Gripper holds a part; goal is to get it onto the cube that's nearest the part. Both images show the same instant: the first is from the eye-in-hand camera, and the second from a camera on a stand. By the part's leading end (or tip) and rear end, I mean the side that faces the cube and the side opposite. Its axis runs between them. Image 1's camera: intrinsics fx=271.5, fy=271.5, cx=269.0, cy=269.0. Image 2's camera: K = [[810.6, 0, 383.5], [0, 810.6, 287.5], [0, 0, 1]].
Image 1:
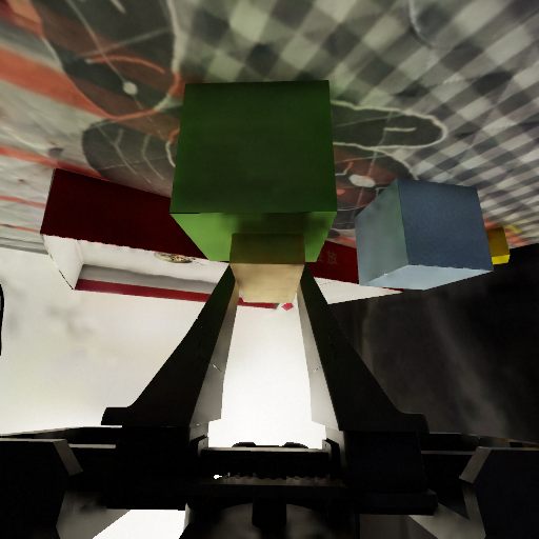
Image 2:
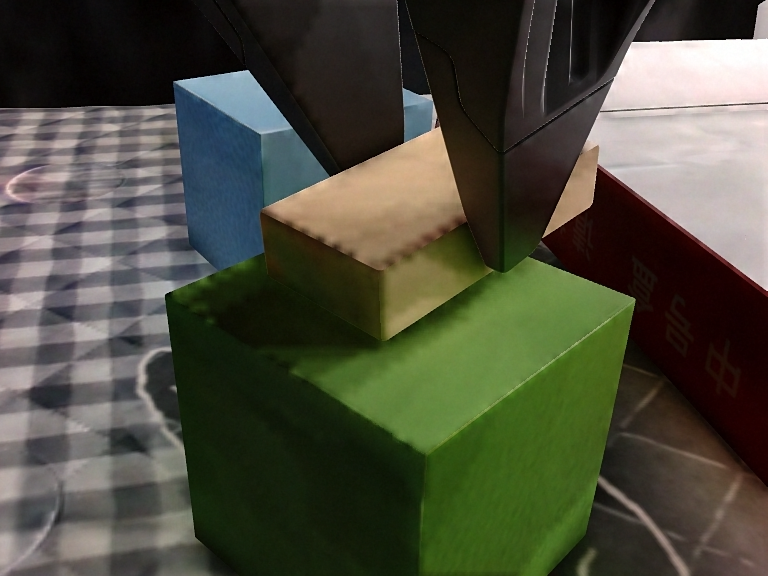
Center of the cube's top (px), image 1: x=258, y=243
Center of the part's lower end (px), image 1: x=268, y=261
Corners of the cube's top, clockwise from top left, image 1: x=167, y=212, x=338, y=212, x=316, y=262, x=209, y=262
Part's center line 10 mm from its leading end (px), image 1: x=268, y=280
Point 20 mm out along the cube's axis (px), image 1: x=257, y=285
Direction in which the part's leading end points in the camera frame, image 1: [0.02, -0.93, 0.36]
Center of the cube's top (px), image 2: x=403, y=294
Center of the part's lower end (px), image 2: x=439, y=239
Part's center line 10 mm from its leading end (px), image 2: x=439, y=192
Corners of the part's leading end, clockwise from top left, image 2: x=265, y=277, x=478, y=165, x=594, y=206, x=383, y=345
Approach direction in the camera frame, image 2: [-0.03, 0.87, 0.50]
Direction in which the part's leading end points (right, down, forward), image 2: [0.03, 0.83, 0.56]
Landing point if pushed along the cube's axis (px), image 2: x=437, y=260
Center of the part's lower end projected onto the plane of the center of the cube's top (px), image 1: x=268, y=253
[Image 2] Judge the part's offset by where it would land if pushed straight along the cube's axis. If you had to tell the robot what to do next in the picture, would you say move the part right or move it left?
I'd say move it left.
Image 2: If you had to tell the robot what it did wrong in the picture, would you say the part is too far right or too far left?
I'd say it's too far right.
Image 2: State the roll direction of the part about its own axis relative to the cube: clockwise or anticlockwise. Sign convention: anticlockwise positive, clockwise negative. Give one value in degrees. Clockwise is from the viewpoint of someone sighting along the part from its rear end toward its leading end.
-2
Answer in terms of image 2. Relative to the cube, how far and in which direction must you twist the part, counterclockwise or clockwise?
Twist it 2° counterclockwise.
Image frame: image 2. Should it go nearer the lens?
Yes
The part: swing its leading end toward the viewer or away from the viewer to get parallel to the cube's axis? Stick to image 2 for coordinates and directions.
Toward
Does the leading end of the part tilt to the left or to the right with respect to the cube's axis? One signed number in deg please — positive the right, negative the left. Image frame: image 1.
0
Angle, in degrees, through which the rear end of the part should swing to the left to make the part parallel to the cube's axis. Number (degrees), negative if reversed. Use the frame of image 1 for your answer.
0
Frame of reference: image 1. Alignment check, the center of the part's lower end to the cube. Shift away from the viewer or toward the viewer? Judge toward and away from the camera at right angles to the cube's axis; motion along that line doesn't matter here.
Toward
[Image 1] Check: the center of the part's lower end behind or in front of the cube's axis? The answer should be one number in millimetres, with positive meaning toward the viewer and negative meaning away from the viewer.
-14
